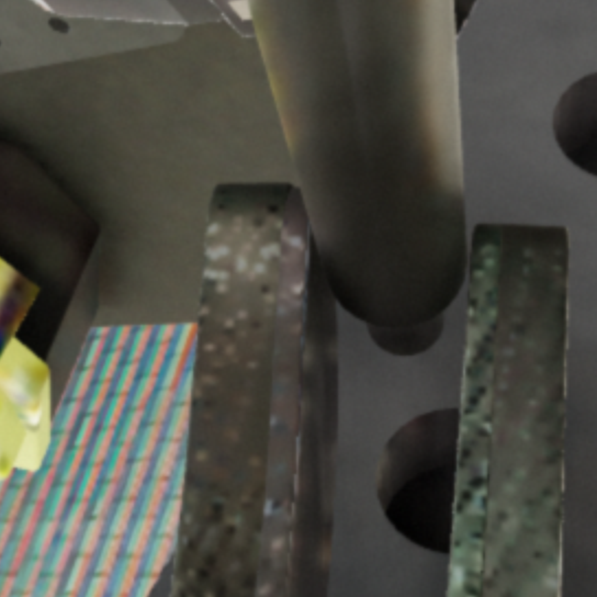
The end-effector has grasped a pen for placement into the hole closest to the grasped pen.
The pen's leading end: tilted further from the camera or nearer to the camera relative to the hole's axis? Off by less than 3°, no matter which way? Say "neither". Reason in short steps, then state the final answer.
Leading end at (405, 319)
30 mm back along its center line: (378, 158)
If it were straight, that would be at (389, 81)
The difference has a component of 71.7 px nearer to the camera
At about 13.16 px/mm, that's 71.7 / 13.16 = 5.4 mm
Its back end leans asin(5.4 / 30) = 10° that way, so its leading end points further from the camera
=> Further
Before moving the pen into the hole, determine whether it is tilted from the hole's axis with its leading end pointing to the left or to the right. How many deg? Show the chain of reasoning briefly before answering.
Leading end at (405, 319)
30 mm back along its center line: (378, 158)
If it were straight, that would be at (389, 81)
The difference has a component of 12.9 px to the left
At about 16.34 px/mm, that's 12.9 / 16.34 = 0.8 mm
Its back end leans asin(0.8 / 30) = 2° that way, so its leading end points to the right
=> 2° right
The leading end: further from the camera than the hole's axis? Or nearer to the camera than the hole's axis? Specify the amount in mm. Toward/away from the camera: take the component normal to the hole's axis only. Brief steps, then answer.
Leading end at (405, 319), hole at (455, 479)
Gap along the axis ≈ 26.2 mm
Pushed straight in, it lands at (414, 460)
Its miss has a component of 20.5 px further from the camera
Scale that way ≈ 10.11 px/mm
Offset = 20.5 / 10.11 = 2.0 mm
=> 2.0 mm further
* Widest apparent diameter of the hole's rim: 160 px
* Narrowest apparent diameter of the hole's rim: 146 px
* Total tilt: 11°
